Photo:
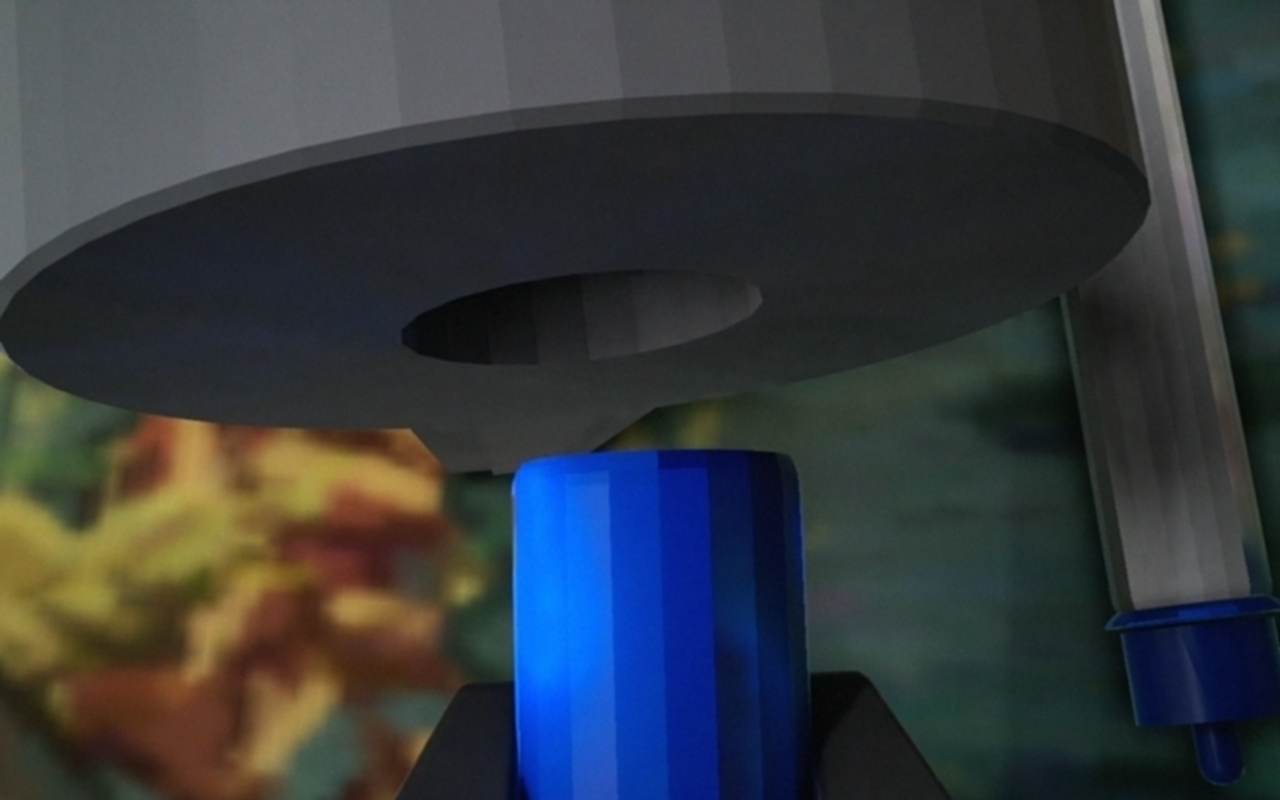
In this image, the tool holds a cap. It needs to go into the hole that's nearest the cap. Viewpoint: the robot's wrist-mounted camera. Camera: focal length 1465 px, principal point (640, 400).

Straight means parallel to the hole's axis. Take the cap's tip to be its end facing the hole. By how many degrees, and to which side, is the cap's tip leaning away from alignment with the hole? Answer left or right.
5 degrees, right

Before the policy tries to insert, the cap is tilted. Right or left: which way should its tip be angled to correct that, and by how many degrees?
Left, 5 degrees

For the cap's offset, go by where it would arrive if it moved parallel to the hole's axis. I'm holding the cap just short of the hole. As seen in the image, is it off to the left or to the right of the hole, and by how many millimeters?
To the right, 3.4 mm

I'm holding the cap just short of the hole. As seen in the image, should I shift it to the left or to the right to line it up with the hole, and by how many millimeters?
To the left, 3.4 mm

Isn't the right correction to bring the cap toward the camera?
Yes

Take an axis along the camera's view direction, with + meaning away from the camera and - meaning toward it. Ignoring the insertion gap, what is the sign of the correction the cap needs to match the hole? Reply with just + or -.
-

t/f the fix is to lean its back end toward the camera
true

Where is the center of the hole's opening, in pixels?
(582, 322)

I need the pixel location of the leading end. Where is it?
(655, 462)

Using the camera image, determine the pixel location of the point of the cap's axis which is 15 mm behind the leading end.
(663, 713)

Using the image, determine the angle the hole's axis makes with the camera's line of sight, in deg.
76°

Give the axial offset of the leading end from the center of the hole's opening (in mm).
8.7 mm

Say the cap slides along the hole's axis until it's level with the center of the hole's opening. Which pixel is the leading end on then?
(638, 323)

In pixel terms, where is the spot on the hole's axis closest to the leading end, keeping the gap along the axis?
(599, 464)
